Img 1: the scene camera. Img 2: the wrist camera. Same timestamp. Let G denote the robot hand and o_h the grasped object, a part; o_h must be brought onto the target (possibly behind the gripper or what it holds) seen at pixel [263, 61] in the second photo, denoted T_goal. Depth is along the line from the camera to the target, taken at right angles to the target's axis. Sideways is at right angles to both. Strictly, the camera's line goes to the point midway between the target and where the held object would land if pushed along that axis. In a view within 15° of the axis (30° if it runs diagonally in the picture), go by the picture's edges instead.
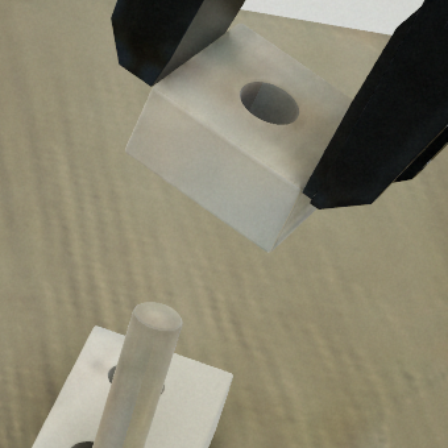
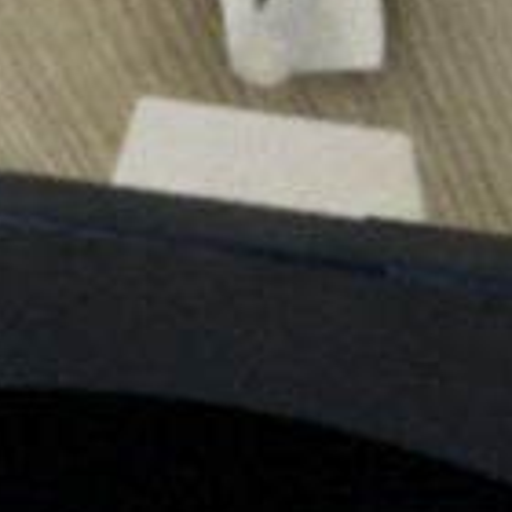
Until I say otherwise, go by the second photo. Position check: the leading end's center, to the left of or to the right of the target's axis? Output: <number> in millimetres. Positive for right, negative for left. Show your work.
Leading end at (258, 217), target at (263, 61)
Gap along the axis ≈ 36.1 mm
Pushed straight on, it lands at (305, 94)
Its miss has a component of 52.2 px right
Scale that way ≈ 6.53 px/mm
Offset = 52.2 / 6.53 = 8.0 mm
So: 8.0
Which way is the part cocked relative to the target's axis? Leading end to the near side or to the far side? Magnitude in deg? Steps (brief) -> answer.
Leading end at (258, 217)
10 mm back along its center line: (254, 281)
If it were straight, that would be at (239, 268)
The difference has a component of 6.2 px to the far side
At about 8.08 px/mm, that's 6.2 / 8.08 = 0.8 mm
Its rear end leans asin(0.8 / 10) = 5° that way, so its leading end points to the near side
So: 5° to the near side
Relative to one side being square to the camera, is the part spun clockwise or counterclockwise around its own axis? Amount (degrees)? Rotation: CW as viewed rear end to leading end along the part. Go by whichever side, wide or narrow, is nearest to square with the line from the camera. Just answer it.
4° clockwise
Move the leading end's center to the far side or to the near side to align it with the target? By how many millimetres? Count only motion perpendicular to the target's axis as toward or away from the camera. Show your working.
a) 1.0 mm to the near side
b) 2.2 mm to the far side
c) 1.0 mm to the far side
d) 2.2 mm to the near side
The second photo: leading end at (258, 217), target at (263, 61)
The first photo: leading end at (237, 167), target at (158, 314)
Let g be the gap along the axis, d the offset away from the second photo's camera, and s the offset to the right in the second photo
s ≈ 8.0 mm
In the second photo it looks 15.9 mm out along the axis: 0.4 g + 0.91 d - 0.07 s = 15.9
In the first photo it looks 27.8 mm out along the axis: 0.86 g - 0.43 d - 0.29 s = 27.8
Solving: g = 36.1 mm, d = 2.2 mm
So: d
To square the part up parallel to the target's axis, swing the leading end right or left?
right
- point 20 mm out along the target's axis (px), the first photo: (187, 221)
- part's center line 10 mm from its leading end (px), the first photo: (258, 124)
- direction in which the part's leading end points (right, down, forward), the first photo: [-0.30, 0.69, 0.66]
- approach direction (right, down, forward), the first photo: [-0.22, 0.83, 0.51]
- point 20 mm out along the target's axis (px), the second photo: (233, 114)
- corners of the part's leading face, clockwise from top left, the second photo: (136, 92), (414, 129), (367, 329), (121, 295)
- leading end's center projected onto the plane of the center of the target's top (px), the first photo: (182, 341)
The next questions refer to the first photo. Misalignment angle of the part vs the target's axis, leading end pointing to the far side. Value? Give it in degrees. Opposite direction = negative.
10
